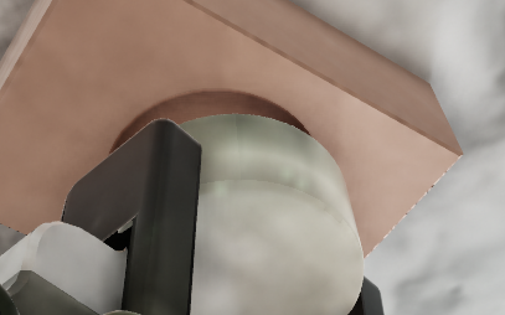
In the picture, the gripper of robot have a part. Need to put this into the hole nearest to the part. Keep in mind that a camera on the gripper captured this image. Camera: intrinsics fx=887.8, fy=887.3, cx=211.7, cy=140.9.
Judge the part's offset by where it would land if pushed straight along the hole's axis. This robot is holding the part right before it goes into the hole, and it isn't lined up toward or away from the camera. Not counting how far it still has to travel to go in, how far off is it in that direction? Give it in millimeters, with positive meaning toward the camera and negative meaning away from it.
+4 mm

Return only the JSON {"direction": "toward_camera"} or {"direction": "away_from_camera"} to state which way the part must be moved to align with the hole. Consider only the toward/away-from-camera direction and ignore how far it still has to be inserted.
{"direction": "away_from_camera"}

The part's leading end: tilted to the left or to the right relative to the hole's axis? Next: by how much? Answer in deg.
0.0 degrees

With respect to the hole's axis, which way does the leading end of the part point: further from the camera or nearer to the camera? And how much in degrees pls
1.1 degrees nearer

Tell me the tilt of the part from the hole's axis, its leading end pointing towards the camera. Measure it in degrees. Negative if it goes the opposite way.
1.1

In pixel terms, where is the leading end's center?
[230, 211]

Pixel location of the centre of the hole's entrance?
[213, 183]

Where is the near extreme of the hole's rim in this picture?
[206, 89]

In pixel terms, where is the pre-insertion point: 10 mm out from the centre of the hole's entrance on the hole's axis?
[215, 219]

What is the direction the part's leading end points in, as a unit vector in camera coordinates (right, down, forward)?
[-0.04, -0.57, 0.82]

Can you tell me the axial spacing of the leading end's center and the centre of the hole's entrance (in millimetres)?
14

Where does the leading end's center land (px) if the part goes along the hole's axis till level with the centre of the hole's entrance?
[225, 161]

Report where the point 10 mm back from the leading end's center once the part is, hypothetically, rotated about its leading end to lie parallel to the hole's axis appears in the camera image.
[233, 254]
